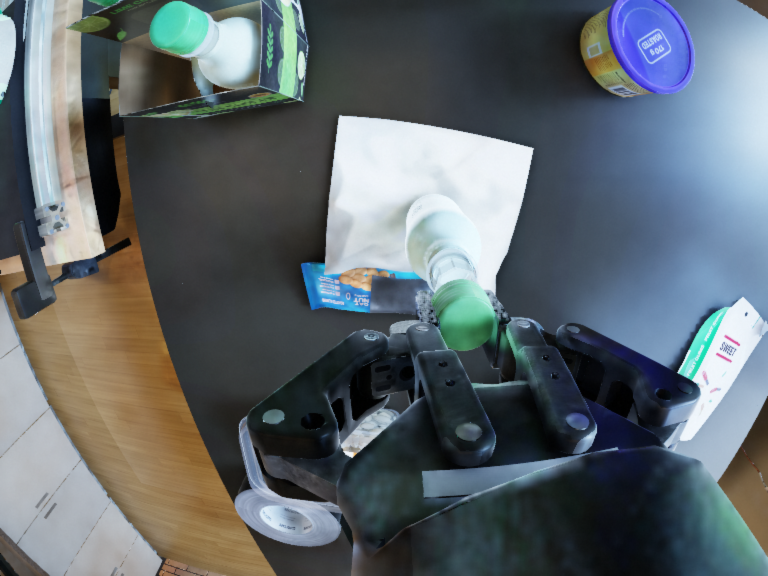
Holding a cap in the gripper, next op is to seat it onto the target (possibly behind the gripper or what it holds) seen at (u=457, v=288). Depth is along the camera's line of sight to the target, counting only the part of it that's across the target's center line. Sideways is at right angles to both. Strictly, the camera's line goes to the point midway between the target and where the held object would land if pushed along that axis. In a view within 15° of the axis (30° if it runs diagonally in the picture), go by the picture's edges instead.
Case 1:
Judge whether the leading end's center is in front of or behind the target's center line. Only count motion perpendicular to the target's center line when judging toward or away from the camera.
Behind
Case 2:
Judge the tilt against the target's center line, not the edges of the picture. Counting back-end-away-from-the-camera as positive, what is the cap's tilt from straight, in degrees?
3 degrees
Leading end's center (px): (459, 306)
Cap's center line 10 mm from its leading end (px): (463, 316)
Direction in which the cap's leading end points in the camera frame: [0.01, -0.40, 0.92]
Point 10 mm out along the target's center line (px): (459, 297)
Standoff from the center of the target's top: 0.0062 m
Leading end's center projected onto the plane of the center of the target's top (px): (457, 300)
